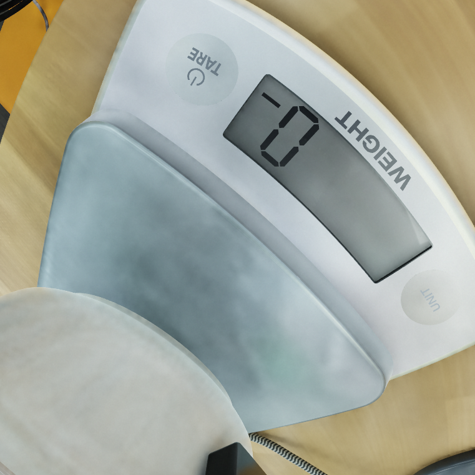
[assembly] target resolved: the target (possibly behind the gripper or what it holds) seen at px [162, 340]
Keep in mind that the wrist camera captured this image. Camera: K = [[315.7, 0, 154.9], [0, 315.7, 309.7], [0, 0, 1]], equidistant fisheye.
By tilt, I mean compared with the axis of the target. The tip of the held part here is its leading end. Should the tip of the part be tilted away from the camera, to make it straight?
Yes

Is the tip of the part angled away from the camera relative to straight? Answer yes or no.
no

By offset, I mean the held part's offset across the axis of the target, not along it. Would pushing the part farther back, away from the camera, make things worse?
No

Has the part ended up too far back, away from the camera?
No
